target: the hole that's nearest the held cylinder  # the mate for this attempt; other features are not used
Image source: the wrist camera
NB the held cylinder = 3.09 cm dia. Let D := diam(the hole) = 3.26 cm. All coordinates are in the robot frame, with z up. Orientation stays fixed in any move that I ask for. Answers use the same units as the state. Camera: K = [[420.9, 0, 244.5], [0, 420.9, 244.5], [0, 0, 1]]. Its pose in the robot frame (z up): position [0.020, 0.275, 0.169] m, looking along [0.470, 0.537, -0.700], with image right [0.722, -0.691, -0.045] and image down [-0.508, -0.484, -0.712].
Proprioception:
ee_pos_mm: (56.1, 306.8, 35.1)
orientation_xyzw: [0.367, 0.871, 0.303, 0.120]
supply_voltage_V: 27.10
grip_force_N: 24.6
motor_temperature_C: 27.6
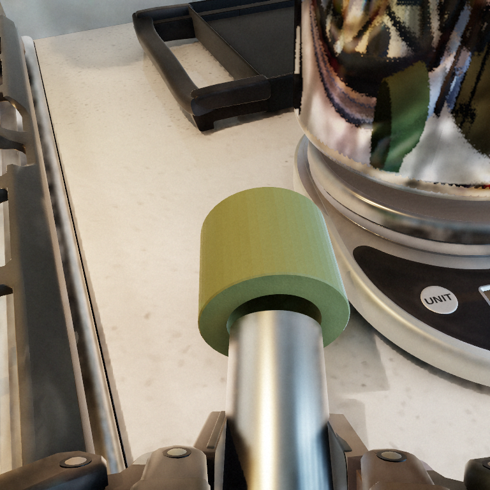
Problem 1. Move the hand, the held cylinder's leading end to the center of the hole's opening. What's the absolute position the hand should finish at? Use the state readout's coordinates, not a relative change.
(57.9, 309.1, 35.4)
